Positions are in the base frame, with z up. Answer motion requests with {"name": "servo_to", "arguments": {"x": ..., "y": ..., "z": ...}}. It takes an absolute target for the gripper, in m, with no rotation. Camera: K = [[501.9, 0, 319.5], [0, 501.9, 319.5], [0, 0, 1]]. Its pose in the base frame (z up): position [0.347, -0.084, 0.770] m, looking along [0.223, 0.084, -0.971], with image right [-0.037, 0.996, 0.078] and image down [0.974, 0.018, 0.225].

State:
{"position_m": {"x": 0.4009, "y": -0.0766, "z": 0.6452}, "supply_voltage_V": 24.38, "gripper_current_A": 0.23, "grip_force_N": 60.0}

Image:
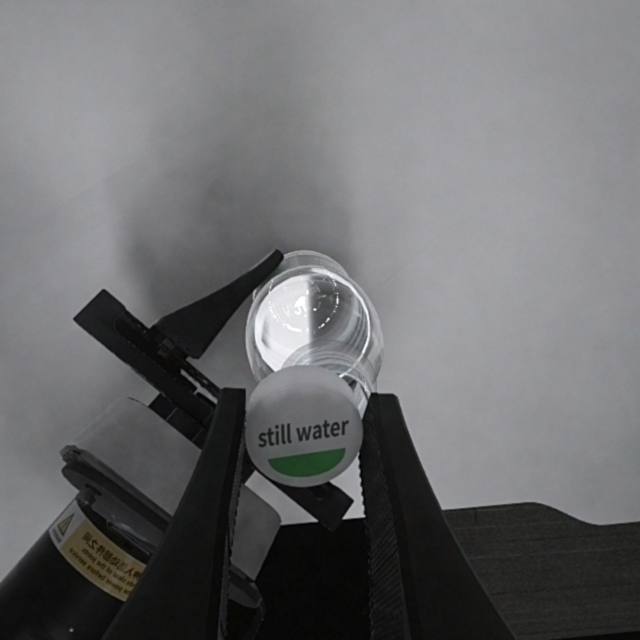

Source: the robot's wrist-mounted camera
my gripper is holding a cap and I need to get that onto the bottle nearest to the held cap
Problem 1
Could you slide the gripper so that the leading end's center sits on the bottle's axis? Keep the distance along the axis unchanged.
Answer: {"name": "servo_to", "arguments": {"x": 0.4003, "y": -0.0680, "z": 0.6452}}
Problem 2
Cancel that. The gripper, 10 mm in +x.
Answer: {"name": "servo_to", "arguments": {"x": 0.4109, "y": -0.0766, "z": 0.6452}}
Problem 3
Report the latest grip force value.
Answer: 60.0 N
